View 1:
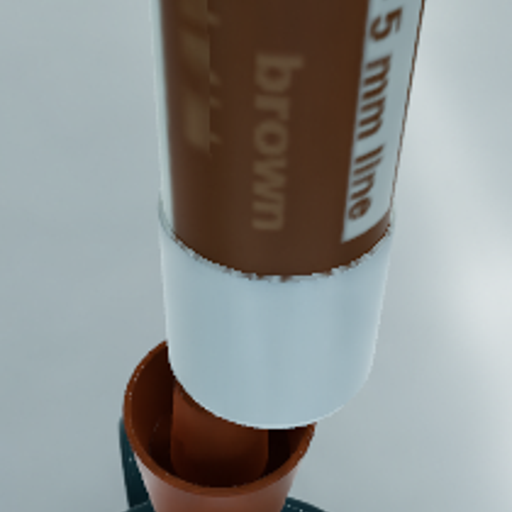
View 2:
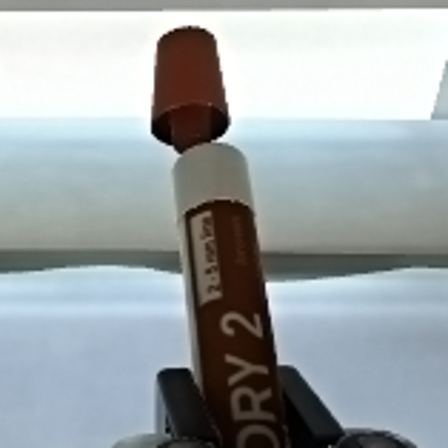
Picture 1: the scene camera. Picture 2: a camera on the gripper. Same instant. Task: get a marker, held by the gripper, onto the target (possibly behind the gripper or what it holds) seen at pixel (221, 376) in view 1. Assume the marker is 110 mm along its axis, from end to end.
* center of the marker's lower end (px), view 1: (270, 354)
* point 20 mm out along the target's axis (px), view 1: (225, 236)
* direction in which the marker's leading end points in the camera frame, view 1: [-0.03, 0.68, 0.73]
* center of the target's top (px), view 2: (191, 146)
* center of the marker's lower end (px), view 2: (208, 167)
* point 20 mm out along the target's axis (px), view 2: (195, 223)
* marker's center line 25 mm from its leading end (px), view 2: (220, 254)
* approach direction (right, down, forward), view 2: [0.00, -0.95, 0.32]
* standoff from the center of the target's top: 4.7 mm
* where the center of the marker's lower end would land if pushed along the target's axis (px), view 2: (207, 149)
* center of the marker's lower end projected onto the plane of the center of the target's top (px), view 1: (267, 381)

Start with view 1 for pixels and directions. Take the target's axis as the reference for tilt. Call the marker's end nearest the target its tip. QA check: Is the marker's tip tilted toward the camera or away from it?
The tip is tilted 11° toward the camera.

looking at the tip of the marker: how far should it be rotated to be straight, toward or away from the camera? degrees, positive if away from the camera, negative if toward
+11°

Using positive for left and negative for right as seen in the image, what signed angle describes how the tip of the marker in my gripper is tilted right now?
-2°

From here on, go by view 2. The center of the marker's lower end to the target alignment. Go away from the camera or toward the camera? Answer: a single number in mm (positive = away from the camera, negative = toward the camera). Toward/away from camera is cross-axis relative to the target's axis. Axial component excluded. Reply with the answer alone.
-2.1

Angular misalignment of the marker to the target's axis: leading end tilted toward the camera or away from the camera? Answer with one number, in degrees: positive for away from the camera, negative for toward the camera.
11

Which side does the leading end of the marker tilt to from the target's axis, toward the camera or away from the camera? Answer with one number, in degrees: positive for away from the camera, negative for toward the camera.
11

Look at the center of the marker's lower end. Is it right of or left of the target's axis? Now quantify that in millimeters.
right, 3.7 mm

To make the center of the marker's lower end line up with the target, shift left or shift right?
left
